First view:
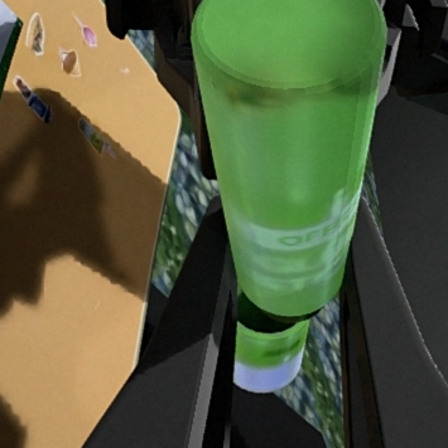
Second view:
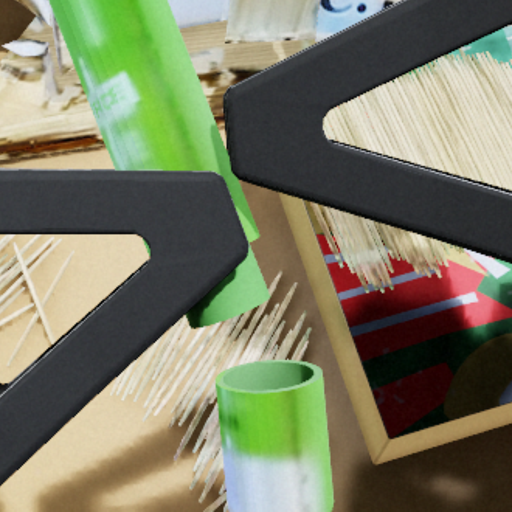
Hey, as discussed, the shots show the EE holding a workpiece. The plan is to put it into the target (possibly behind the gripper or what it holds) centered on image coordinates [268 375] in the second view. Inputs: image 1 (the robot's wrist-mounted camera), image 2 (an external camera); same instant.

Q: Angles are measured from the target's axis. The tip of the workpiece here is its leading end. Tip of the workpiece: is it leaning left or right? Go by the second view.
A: Right.

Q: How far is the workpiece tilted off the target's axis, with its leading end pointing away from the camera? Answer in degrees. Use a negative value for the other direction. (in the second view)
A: -4.9

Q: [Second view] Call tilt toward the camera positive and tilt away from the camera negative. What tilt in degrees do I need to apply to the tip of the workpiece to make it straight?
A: -4.9°

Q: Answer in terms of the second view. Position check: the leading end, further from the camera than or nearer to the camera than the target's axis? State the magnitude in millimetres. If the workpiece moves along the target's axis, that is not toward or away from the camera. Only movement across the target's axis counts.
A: 3.8 mm nearer
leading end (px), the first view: [290, 286]
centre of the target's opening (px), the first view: [267, 301]
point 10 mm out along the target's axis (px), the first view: [270, 272]
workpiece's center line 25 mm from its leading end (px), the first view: [290, 227]
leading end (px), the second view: [230, 311]
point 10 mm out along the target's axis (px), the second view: [262, 320]
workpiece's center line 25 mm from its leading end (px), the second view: [176, 175]
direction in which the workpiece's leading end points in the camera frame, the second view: [0.37, 0.93, 0.01]
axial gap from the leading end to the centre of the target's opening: 13.0 mm
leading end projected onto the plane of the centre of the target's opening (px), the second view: [237, 385]
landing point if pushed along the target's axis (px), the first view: [285, 324]

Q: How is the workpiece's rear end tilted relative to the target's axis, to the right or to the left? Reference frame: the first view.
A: left

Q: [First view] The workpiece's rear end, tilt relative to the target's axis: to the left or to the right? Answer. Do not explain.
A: left

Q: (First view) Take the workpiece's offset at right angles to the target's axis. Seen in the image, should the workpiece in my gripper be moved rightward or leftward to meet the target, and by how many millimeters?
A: Leftward, 4.2 mm
